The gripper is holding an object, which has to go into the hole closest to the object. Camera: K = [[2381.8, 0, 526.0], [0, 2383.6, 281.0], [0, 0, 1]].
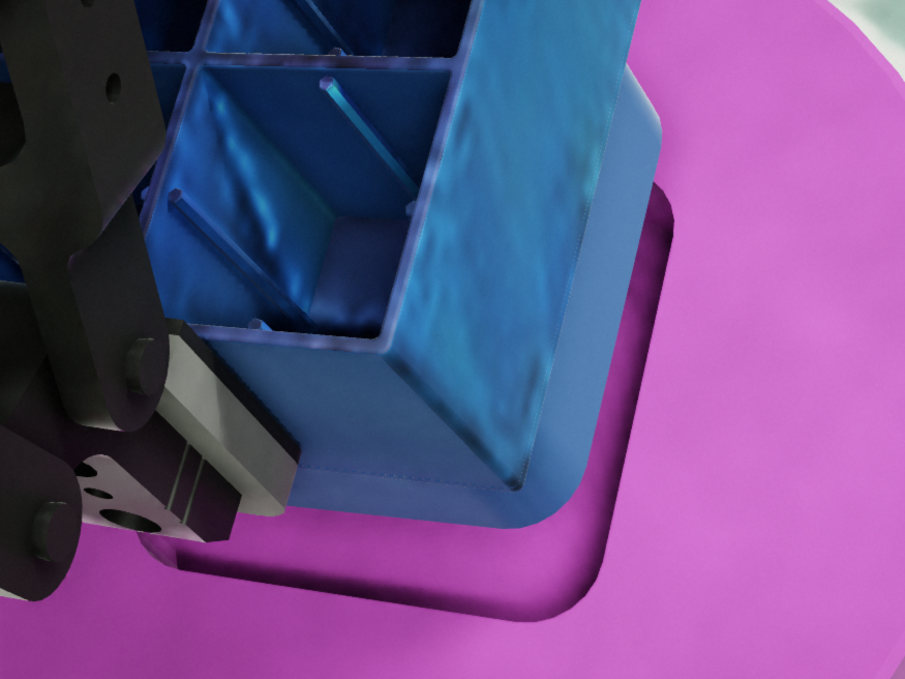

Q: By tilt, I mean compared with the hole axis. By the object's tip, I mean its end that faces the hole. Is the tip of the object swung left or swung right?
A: It's swung right.
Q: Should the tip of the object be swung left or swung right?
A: It should be swung left.
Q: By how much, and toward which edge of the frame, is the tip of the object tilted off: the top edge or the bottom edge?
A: 2° toward the bottom edge
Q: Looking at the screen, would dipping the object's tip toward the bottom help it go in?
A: No
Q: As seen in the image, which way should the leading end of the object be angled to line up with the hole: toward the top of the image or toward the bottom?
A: top
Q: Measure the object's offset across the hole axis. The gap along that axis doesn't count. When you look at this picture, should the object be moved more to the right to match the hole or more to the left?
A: left
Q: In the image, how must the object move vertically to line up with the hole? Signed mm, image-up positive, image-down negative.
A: -6.2 mm
